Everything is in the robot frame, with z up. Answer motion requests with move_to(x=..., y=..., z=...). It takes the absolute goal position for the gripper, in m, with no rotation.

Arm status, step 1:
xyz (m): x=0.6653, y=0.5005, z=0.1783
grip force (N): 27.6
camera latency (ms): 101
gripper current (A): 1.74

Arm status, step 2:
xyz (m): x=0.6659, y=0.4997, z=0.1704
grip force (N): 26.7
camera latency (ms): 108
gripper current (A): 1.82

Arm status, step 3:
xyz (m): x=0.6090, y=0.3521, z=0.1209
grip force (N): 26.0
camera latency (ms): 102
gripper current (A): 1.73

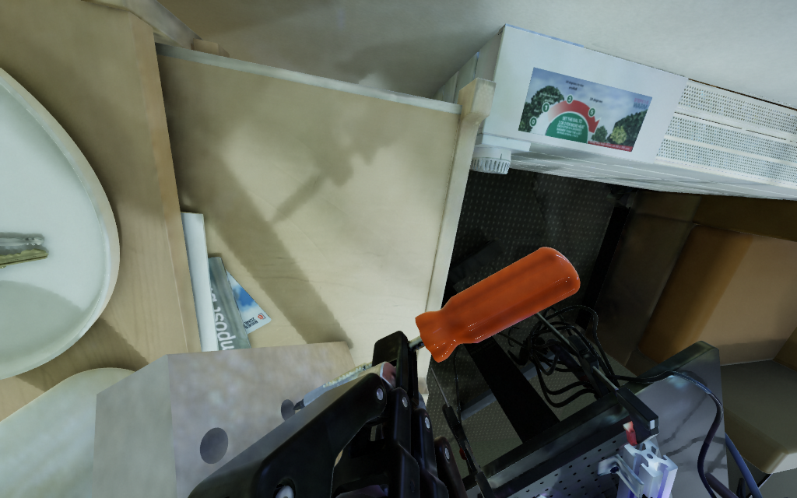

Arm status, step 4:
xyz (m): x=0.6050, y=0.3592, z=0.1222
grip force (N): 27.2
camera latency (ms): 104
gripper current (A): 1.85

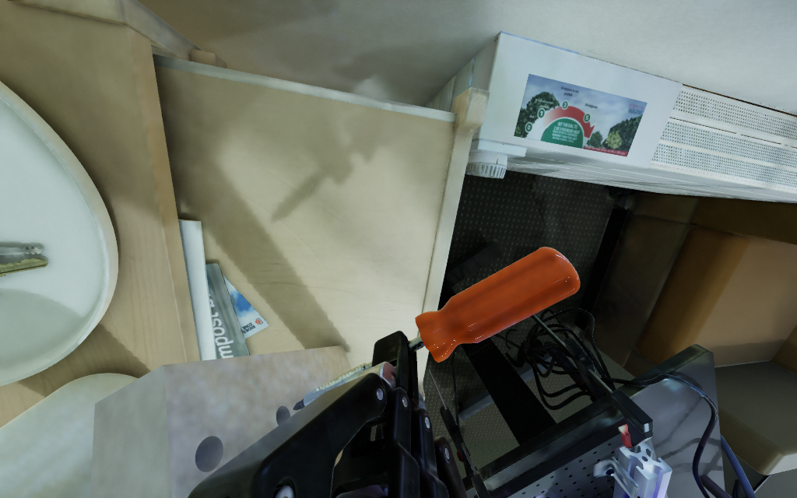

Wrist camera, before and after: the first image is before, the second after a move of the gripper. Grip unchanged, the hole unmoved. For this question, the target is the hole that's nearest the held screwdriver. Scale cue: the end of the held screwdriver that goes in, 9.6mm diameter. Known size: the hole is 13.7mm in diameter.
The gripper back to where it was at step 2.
move_to(x=0.6659, y=0.4997, z=0.1704)
